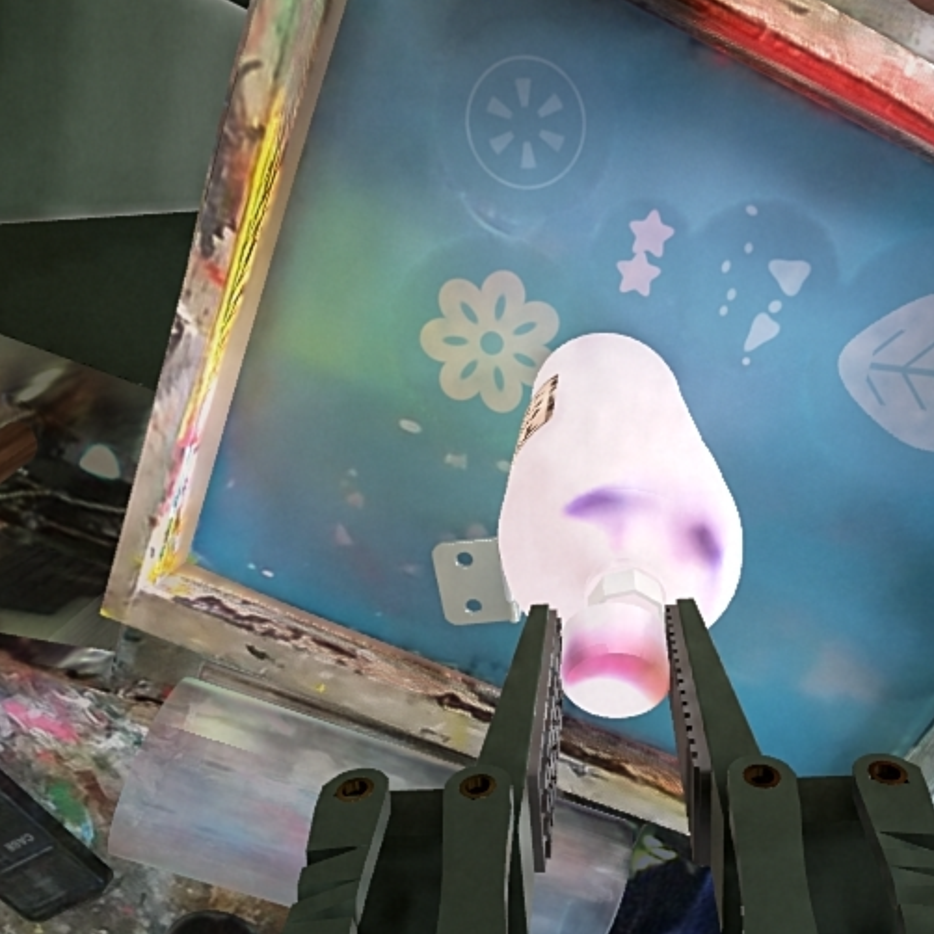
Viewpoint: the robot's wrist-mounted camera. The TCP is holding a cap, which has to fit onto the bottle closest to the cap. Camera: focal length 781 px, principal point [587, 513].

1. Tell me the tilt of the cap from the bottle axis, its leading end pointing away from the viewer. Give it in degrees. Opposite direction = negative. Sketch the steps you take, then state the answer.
If it were straight, the cap would be seen about 32° from end-on
It's seen about 46° from end-on
Its tail end leans 46 - 32 = 14° away from the viewer, so its leading end points toward the viewer
So: -14
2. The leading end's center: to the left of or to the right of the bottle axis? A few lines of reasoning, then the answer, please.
Leading end at [613, 639], bottle at [627, 624]
Gap along the axis ≈ 12.3 mm
Pushed straight on, it lands at [612, 615]
Its miss has a component of 14.3 px to the left
Scale that way ≈ 3.62 px/mm
Offset = 14.3 / 3.62 = 4.0 mm
So: Left
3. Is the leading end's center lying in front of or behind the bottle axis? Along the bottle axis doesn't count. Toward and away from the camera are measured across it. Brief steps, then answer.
Leading end at [613, 639], bottle at [627, 624]
Gap along the axis ≈ 12.3 mm
Pushed straight on, it lands at [612, 615]
Its miss has a component of 9.9 px toward the viewer
Scale that way ≈ 3.14 px/mm
Offset = 9.9 / 3.14 = 3.2 mm
So: In front
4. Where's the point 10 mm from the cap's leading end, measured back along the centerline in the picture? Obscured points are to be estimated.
[614, 668]
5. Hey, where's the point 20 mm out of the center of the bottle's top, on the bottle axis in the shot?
[630, 666]
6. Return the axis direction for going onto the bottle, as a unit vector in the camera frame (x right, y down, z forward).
[0.01, -0.39, 0.92]
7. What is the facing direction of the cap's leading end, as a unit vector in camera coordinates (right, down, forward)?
[0.00, -0.59, 0.80]
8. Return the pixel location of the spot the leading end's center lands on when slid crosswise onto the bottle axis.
[629, 649]
